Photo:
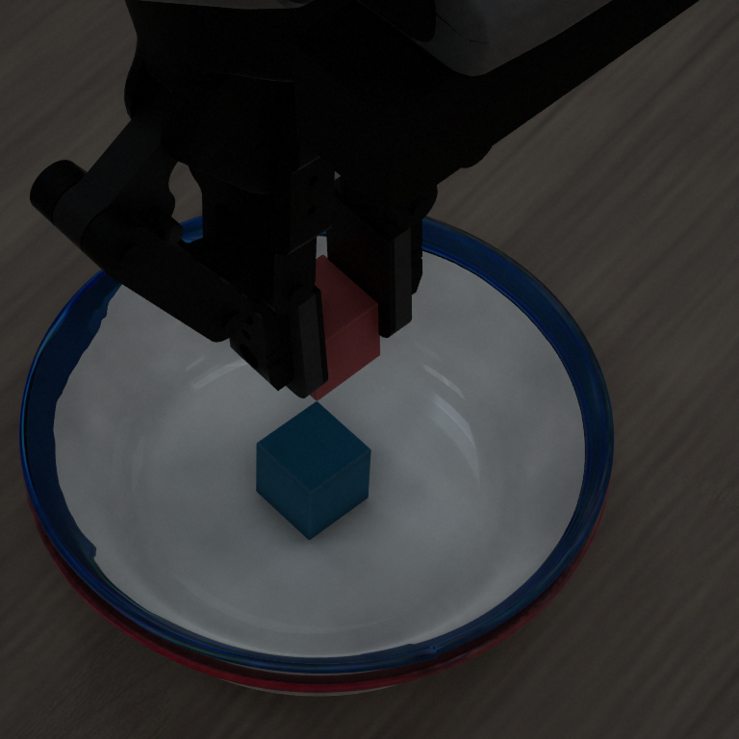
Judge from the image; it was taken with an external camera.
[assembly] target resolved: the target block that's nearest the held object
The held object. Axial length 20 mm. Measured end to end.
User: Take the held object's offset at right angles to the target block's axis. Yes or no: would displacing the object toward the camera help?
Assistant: Yes
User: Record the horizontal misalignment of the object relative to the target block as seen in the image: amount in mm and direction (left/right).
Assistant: 1.2 mm right
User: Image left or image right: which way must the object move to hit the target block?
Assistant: Image left
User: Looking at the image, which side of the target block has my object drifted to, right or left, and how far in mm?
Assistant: Right, 1.2 mm
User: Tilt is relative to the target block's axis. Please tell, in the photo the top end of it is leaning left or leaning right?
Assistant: left
